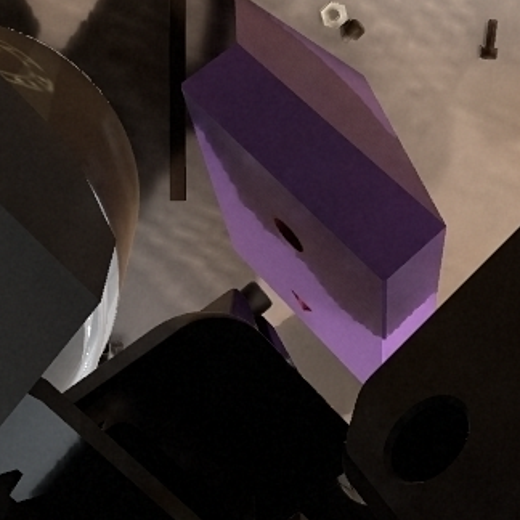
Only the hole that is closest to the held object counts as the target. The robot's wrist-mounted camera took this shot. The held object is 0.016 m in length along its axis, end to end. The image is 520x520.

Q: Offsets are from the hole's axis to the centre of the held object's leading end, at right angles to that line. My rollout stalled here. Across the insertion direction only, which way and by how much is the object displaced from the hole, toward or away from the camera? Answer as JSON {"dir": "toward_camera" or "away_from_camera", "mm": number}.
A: {"dir": "toward_camera", "mm": 3}

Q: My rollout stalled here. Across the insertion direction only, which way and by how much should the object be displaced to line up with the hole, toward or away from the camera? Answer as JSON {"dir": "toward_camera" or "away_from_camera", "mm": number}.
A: {"dir": "away_from_camera", "mm": 3}

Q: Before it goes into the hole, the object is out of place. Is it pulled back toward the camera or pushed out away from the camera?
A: Pulled back

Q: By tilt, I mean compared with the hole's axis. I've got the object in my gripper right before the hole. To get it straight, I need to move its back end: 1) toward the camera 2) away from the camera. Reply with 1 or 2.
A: 1

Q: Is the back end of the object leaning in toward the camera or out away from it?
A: away

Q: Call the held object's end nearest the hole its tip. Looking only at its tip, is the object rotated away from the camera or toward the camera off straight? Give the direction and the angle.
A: Toward the camera, 12.4°

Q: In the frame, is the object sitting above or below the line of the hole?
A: Below

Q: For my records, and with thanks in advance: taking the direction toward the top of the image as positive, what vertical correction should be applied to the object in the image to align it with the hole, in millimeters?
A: +6 mm
